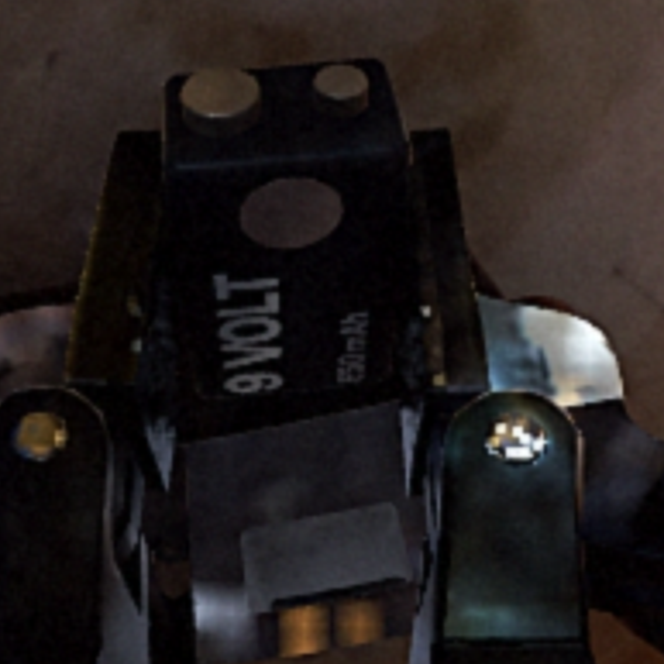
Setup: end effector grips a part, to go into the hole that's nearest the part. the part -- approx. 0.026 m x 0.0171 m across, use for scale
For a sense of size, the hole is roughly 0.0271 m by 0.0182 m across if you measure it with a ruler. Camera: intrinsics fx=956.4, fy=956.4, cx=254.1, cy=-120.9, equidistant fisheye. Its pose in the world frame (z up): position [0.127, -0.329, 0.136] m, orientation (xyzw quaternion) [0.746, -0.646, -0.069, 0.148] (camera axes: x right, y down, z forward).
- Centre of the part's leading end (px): x=288, y=347
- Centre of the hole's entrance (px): x=324, y=557
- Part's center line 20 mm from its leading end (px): x=285, y=256
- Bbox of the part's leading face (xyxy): [193, 291, 391, 404]
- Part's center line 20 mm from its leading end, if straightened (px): x=263, y=243
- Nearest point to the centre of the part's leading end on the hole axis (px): x=275, y=383

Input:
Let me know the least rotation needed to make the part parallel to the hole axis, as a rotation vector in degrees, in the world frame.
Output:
[-3, 8, 7]

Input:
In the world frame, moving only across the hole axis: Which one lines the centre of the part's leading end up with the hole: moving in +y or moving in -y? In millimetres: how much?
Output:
2.3 mm +y

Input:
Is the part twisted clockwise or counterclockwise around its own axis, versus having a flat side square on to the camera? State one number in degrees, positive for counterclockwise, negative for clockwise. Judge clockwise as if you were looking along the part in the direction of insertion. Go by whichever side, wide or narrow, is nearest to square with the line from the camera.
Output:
5

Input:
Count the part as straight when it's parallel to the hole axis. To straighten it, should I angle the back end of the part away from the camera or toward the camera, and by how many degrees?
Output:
Away from the camera, 9 degrees

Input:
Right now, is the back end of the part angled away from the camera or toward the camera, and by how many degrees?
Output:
Toward the camera, 9 degrees

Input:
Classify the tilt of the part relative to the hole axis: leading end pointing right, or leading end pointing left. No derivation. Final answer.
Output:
Left

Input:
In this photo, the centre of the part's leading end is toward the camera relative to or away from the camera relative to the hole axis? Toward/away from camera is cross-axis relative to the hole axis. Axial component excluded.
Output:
Away

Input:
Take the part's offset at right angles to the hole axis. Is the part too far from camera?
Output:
Yes

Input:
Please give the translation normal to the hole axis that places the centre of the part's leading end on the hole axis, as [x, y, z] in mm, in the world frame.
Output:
[-0.8, 2.3, 6.3]

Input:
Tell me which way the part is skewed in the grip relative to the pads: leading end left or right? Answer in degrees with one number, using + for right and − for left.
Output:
0

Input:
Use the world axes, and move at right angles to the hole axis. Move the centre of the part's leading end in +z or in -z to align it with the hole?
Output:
+z

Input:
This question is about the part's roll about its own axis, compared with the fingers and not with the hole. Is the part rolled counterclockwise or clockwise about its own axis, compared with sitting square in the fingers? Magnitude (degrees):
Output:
7° counterclockwise

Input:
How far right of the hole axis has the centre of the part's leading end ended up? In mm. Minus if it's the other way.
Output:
2.9
